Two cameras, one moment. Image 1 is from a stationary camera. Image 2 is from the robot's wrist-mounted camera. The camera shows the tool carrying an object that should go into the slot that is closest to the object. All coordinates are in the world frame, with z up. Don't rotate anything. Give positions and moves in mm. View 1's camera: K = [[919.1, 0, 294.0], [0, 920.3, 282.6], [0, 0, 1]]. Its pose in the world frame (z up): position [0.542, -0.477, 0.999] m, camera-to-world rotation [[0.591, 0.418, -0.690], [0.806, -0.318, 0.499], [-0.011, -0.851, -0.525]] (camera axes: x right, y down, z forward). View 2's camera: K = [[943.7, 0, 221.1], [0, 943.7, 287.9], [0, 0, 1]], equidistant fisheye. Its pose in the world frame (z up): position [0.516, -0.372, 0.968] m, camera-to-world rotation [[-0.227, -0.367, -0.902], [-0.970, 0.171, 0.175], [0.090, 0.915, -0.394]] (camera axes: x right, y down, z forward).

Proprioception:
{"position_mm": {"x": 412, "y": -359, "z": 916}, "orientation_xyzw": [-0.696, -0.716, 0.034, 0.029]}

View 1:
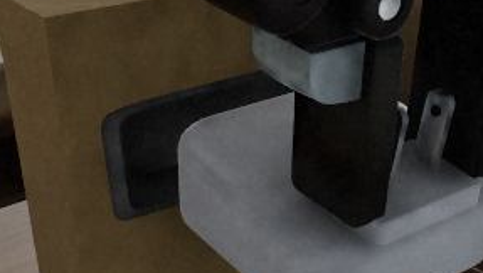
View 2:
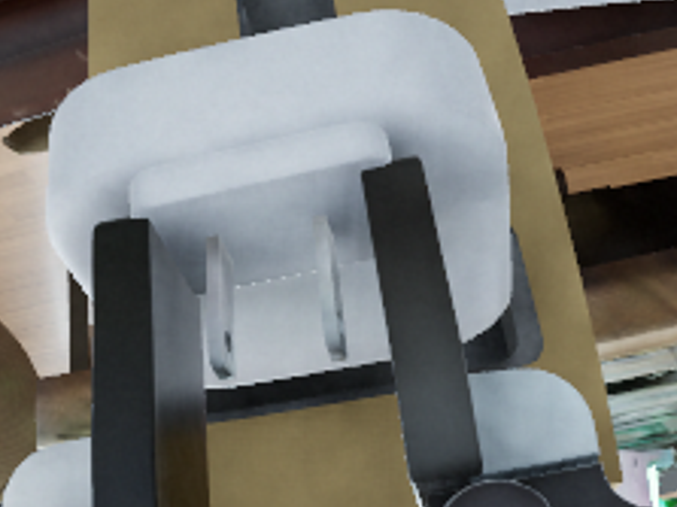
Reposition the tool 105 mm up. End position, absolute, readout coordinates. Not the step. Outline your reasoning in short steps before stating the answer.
Now at {"x": 412, "y": -359, "z": 916}
Move by {"x": 0, "y": 0, "z": 105}
x: 412 + 0 = 412
y: -359 + 0 = -359
z: 916 + 105 = 1021
Final answer: {"x": 412, "y": -359, "z": 1021}
